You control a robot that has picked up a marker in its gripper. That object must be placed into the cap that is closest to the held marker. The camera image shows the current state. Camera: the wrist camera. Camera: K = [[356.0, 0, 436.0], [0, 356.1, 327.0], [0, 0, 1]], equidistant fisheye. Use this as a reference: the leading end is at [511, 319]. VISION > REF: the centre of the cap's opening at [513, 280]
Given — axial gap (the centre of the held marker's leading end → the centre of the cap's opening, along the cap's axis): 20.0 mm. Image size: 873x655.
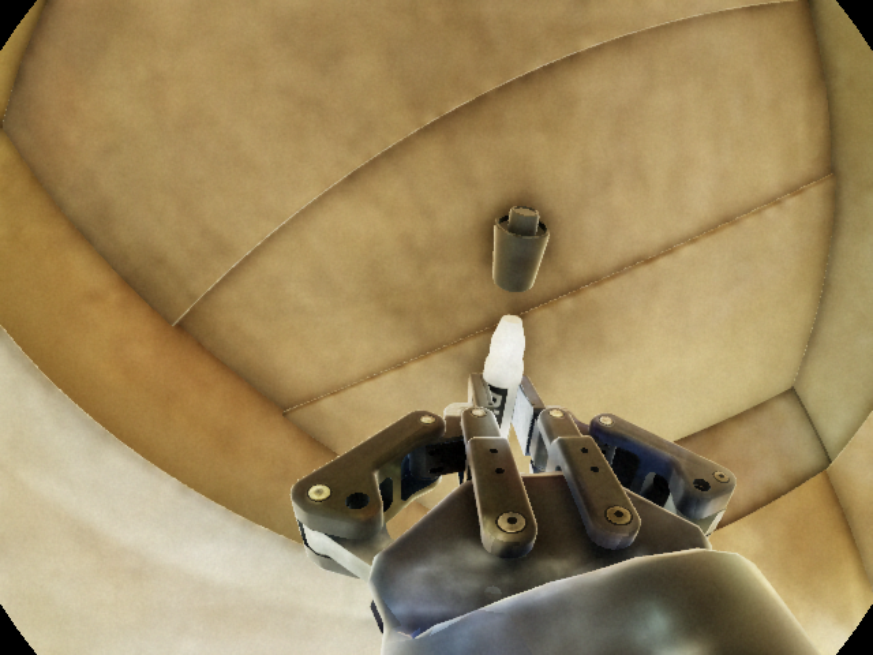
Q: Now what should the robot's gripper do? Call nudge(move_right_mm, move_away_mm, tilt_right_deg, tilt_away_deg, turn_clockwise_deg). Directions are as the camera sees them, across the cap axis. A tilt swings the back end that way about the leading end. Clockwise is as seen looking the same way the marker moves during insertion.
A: nudge(-2.5, -2.3, -3, 15, 0)
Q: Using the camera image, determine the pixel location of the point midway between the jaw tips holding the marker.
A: [497, 393]
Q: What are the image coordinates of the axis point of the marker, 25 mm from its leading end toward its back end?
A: [503, 370]
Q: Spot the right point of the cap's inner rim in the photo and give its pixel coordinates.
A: [532, 284]
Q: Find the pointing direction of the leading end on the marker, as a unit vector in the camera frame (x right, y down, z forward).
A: [0.05, -0.90, -0.44]
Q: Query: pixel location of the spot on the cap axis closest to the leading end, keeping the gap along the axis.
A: [505, 321]
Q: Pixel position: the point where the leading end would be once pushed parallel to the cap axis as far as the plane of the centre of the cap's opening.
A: [520, 278]
